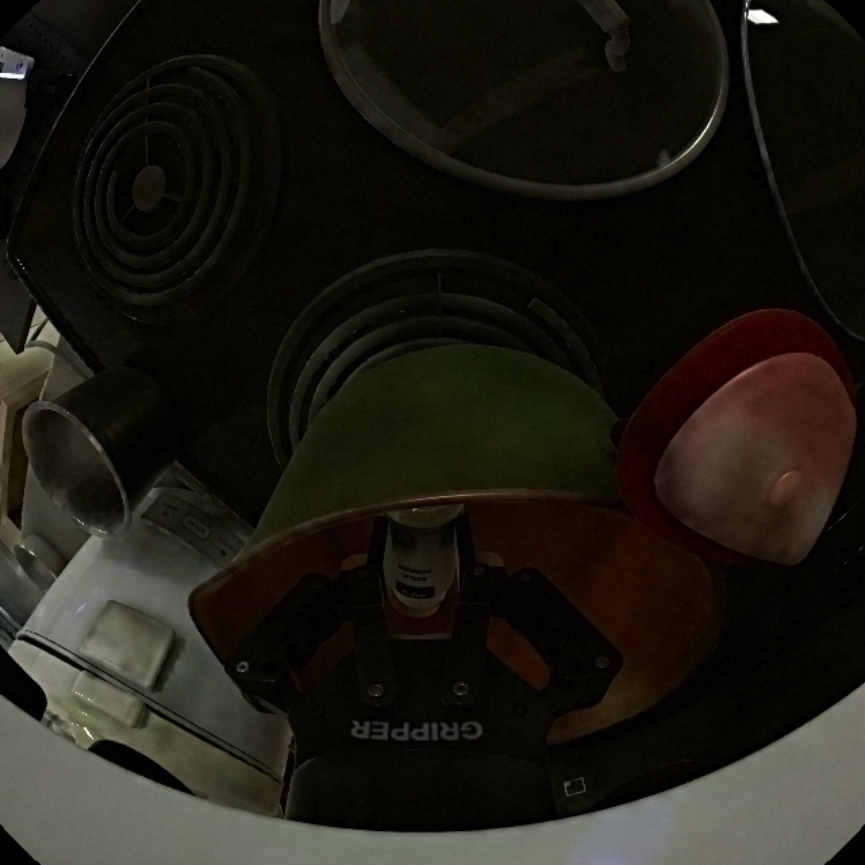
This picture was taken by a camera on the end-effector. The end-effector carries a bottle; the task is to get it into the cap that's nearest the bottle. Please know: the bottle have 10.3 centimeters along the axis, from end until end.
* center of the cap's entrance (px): (418, 585)
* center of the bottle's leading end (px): (420, 585)
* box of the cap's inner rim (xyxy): [390, 564, 445, 608]
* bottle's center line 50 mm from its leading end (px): (421, 543)
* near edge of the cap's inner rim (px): (411, 606)
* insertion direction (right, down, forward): [-0.21, 0.85, 0.48]
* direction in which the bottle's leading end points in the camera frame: [-0.03, 0.78, 0.62]
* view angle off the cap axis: 40 deg
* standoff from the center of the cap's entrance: 6.6 mm
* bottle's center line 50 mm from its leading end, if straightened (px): (436, 534)
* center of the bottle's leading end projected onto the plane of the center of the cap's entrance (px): (418, 591)
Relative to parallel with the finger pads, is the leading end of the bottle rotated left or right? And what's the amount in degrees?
left, 3 deg
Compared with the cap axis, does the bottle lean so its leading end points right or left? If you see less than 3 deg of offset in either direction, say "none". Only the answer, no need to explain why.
right
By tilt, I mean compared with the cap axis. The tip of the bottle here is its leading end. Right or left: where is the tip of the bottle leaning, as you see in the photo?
right
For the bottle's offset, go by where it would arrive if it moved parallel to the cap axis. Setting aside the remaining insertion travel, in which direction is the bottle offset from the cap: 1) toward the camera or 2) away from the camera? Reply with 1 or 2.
1
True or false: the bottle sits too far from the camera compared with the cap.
False
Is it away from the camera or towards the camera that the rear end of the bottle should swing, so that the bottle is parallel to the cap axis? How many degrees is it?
away, 11 deg
